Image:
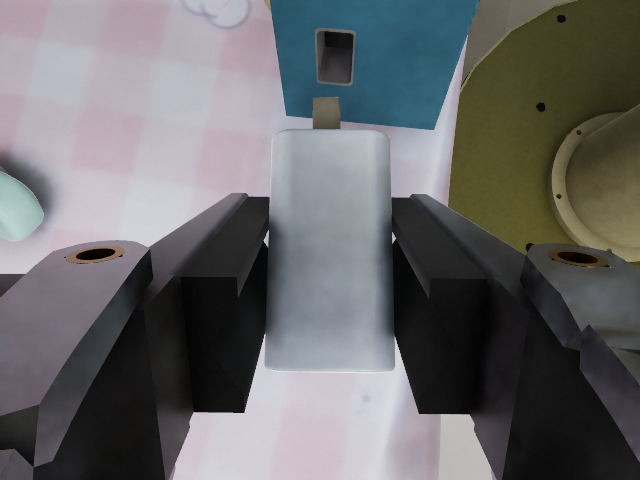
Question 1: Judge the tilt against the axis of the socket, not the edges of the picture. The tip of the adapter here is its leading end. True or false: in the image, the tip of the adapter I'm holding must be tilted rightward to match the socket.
True
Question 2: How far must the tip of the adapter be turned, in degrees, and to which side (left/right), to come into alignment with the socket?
8 degrees, right
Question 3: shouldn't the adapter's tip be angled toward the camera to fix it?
no
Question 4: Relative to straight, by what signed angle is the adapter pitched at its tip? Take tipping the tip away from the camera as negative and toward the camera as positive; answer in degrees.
+12°
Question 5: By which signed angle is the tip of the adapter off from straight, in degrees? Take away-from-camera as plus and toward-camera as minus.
-12°
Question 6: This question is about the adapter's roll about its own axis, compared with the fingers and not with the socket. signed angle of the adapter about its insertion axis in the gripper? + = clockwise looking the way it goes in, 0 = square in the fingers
-3°
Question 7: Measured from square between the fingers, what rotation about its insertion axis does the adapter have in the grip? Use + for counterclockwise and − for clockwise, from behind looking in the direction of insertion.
3°
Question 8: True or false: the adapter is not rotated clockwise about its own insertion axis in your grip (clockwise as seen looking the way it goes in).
True
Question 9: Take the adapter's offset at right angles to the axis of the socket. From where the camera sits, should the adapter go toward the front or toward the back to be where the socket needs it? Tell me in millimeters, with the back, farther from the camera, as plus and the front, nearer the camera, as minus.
-6 mm
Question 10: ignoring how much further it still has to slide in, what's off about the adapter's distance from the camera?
it's too far
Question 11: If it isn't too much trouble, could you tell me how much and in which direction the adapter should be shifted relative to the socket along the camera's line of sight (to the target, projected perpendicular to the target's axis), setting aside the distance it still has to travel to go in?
6 mm toward the camera
